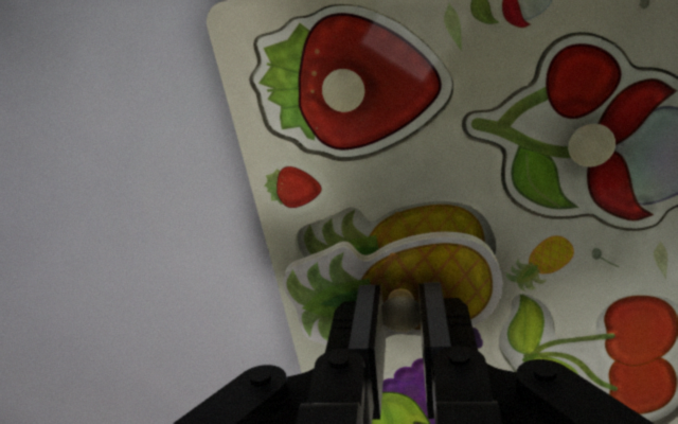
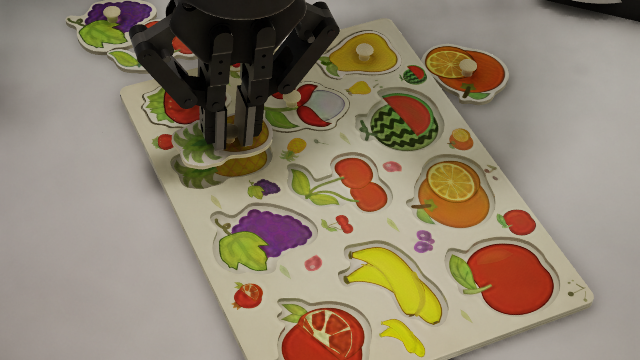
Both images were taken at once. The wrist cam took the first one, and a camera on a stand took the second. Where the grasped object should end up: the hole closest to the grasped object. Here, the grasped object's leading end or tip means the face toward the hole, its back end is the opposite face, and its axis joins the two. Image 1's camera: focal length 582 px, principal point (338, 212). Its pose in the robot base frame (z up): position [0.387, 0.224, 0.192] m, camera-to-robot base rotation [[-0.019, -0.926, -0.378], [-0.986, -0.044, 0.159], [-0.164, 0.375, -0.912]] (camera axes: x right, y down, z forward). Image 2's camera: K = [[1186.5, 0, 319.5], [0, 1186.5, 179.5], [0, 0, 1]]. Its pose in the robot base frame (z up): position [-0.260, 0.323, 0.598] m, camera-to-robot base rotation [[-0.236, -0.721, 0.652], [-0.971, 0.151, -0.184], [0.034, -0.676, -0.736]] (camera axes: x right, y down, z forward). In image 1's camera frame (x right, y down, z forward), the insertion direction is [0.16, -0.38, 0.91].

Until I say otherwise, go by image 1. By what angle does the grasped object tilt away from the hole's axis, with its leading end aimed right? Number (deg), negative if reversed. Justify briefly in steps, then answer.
Leading end at (392, 285)
10 mm back along its center line: (392, 304)
If it were straight, that would be at (390, 302)
The difference has a component of 2.9 px right
At about 3.3 px/mm, that's 2.9 / 3.3 = 0.9 mm
Its back end leans asin(0.9 / 10) = 5° that way, so its leading end points left
=> -5

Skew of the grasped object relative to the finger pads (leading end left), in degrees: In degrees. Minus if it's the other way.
0

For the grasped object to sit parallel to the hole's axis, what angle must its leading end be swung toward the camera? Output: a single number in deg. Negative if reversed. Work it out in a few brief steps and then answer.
Leading end at (392, 285)
10 mm back along its center line: (392, 304)
If it were straight, that would be at (390, 302)
The difference has a component of 2.3 px away from the camera
At about 2.83 px/mm, that's 2.3 / 2.83 = 0.8 mm
Its back end leans asin(0.8 / 10) = 5° that way, so its leading end points toward the camera
=> -5

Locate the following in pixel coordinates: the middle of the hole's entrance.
(395, 257)

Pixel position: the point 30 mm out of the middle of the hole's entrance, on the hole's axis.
(387, 301)

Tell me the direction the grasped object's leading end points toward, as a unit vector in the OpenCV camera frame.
[0.09, -0.46, 0.88]

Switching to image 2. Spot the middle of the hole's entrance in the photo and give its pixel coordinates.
(223, 161)

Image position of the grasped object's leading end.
(223, 139)

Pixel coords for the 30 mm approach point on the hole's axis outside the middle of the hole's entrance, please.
(222, 130)

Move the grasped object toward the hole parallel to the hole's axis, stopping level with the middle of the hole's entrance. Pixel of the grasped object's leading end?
(224, 160)

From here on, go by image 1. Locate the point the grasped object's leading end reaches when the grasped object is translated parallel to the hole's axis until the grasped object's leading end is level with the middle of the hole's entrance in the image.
(397, 257)
